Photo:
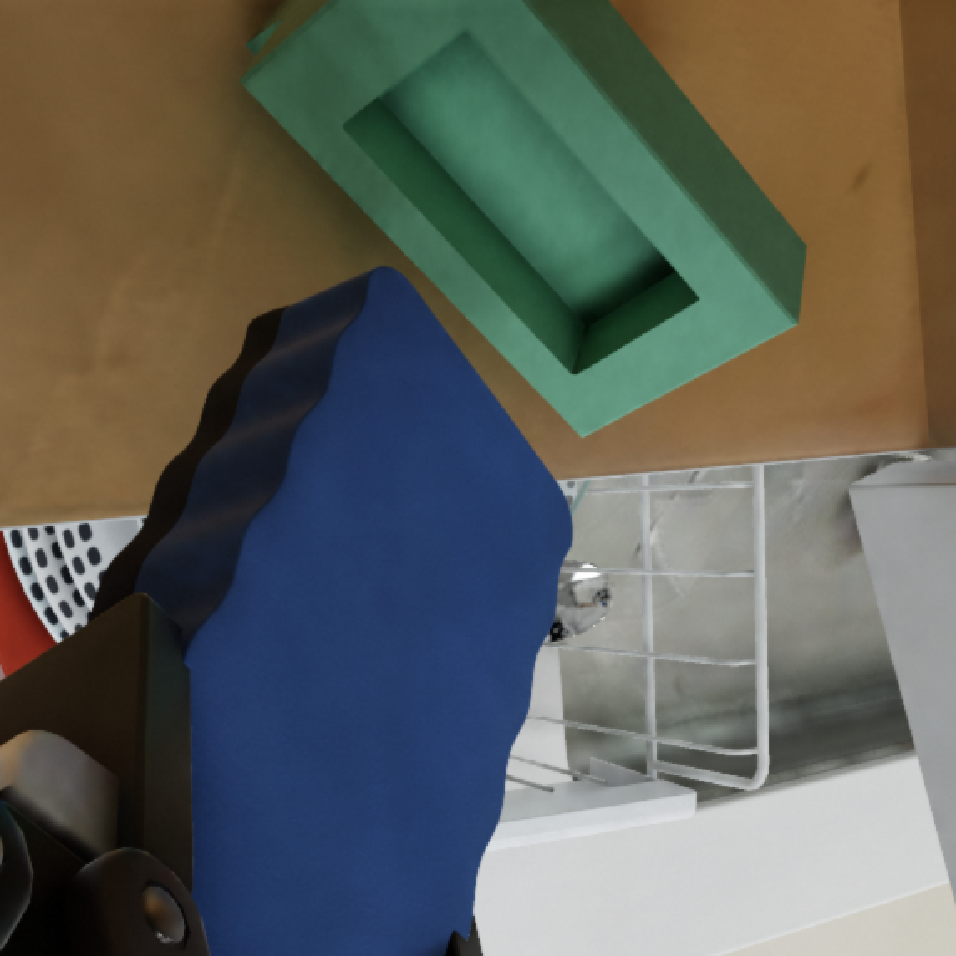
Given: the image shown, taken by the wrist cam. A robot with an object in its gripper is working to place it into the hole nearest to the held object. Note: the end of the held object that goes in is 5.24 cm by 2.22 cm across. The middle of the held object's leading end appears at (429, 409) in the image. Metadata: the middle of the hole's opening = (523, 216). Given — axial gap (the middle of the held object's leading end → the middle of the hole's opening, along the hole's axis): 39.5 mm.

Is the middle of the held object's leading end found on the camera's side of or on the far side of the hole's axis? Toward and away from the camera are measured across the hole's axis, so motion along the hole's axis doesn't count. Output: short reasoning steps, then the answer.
Leading end at (429, 409), hole at (523, 216)
Gap along the axis ≈ 39.5 mm
Pushed straight in, it lands at (488, 257)
Its miss has a component of 51.3 px away from the camera
Scale that way ≈ 5.18 px/mm
Offset = 51.3 / 5.18 = 9.9 mm
Answer: far side
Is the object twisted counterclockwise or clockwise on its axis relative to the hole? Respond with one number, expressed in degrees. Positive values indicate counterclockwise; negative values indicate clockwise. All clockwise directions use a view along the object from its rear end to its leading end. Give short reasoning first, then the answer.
Across its leading end, its midline runs from (335, 286) to (512, 520)
Matched to the hole, that would run from (314, 297) to (533, 513)
So it's rolled about 10° clockwise
Answer: -10
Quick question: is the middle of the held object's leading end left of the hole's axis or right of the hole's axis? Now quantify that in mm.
left, 3.0 mm
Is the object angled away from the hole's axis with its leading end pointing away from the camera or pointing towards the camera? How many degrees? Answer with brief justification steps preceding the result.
Leading end at (429, 409)
50 mm back along its center line: (319, 678)
If it were straight, that would be at (326, 674)
The difference has a component of 5.9 px away from the camera
At about 5.06 px/mm, that's 5.9 / 5.06 = 1.2 mm
Its rear end leans asin(1.2 / 50) = 1° that way, so its leading end points towards the camera
Answer: towards, 1 degree
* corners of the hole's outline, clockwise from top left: (338, 127), (465, 27), (704, 303), (573, 376)
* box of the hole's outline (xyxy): [338, 27, 704, 376]
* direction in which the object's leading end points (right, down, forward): [0.24, -0.67, 0.70]
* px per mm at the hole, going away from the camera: 5.3
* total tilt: 1 degree
